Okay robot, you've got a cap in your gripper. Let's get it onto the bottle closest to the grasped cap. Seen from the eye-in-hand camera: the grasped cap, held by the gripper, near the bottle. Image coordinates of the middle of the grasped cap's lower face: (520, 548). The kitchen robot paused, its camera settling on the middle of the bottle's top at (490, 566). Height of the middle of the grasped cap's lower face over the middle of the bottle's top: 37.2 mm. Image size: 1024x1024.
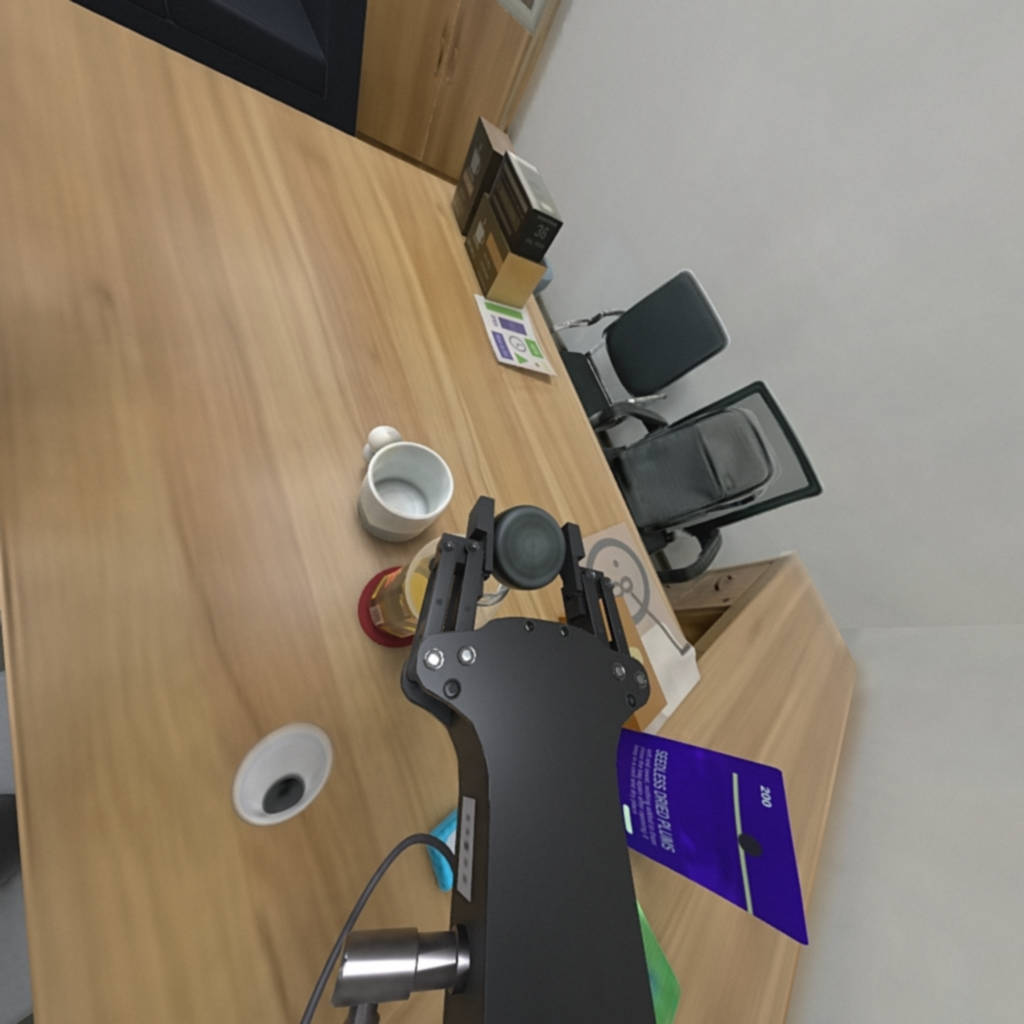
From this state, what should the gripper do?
Swing the cap's tail end 6° toward the top of the picture and 8° further from the camera, pivoting on its leading end. Shift the cap 2.9 mm toward the bottom of the picture and 0.8 mm further from the camera. Then guide it straight on.

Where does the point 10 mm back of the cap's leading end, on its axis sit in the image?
(530, 546)

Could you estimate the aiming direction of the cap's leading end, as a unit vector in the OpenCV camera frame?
[-0.44, 0.19, 0.88]

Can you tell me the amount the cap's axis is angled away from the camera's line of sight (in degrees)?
28

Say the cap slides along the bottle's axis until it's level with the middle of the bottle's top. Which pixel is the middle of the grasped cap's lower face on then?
(487, 562)
